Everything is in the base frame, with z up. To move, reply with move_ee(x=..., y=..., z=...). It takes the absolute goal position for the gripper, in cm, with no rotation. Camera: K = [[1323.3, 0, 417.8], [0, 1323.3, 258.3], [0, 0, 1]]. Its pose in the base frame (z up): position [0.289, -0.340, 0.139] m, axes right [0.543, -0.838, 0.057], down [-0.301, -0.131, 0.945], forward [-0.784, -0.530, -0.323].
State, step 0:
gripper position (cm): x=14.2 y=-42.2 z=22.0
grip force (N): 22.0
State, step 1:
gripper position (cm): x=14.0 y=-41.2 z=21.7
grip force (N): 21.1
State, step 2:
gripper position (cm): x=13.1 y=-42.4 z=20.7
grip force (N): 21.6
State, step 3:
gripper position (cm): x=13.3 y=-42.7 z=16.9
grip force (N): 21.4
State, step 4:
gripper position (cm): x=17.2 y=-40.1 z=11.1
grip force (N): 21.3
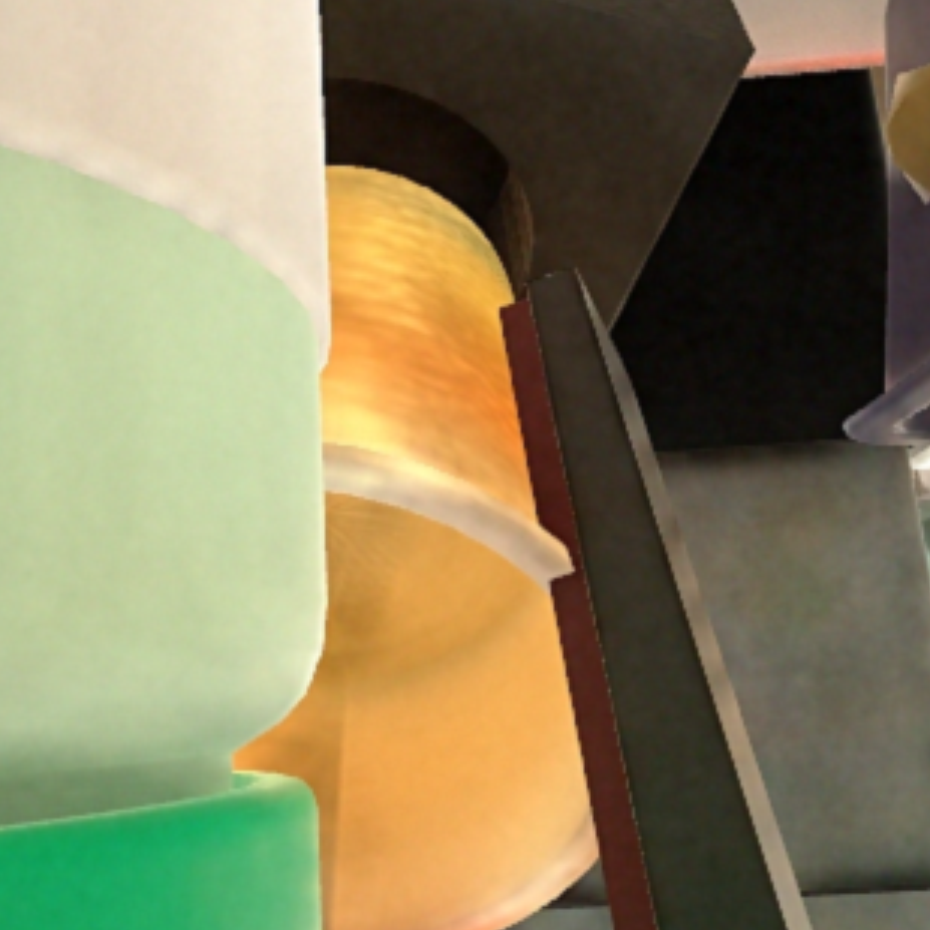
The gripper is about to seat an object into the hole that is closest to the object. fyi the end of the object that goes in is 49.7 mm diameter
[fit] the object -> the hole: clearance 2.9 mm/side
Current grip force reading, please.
21.3 N
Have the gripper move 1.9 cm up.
move_ee(x=17.2, y=-40.1, z=13.0)
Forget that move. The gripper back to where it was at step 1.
move_ee(x=14.0, y=-41.2, z=21.7)
